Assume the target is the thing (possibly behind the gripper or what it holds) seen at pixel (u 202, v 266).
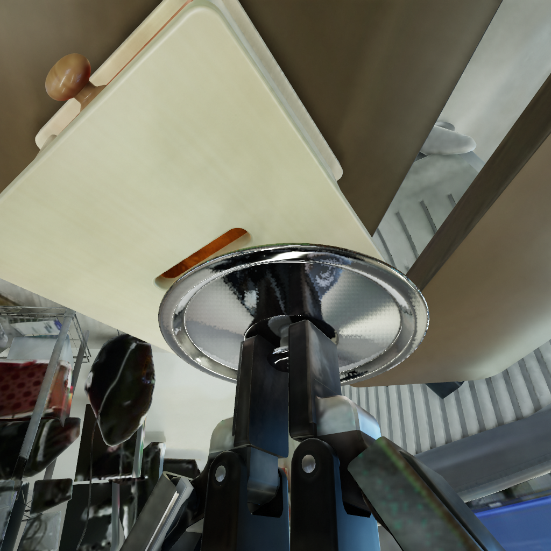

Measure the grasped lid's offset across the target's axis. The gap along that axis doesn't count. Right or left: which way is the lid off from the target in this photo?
It's off to the right.
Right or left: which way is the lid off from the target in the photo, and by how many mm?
Right, 31.9 mm
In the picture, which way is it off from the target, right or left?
right
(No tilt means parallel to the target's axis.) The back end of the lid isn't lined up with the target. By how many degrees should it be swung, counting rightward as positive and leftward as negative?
+9°
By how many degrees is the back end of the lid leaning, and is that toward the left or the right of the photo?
9°, toward the left.
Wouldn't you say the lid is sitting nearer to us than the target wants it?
Yes
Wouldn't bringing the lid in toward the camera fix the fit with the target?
No
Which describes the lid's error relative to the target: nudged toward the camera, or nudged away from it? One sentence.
It's nudged toward the camera.
